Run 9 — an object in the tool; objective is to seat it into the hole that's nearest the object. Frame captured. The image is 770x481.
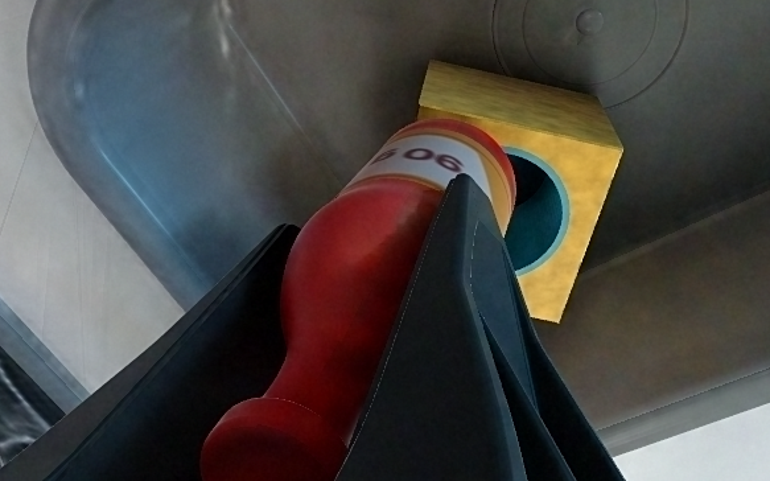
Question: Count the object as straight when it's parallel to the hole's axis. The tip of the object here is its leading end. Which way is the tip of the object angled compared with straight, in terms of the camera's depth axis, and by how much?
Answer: Away from the camera, 2.9°
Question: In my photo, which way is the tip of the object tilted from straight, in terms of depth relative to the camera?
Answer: Away from the camera
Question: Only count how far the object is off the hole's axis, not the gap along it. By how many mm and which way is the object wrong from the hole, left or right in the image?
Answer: 12 mm left
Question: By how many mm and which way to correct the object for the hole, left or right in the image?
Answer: 12 mm right
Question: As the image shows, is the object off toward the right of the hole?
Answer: No
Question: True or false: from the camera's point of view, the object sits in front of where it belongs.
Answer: True
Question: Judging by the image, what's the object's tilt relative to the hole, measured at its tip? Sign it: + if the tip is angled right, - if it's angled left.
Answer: 9.1°
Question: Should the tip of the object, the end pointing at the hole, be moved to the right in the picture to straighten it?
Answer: No
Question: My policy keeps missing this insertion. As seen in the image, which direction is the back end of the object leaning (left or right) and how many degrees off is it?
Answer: Left, 9.1 degrees
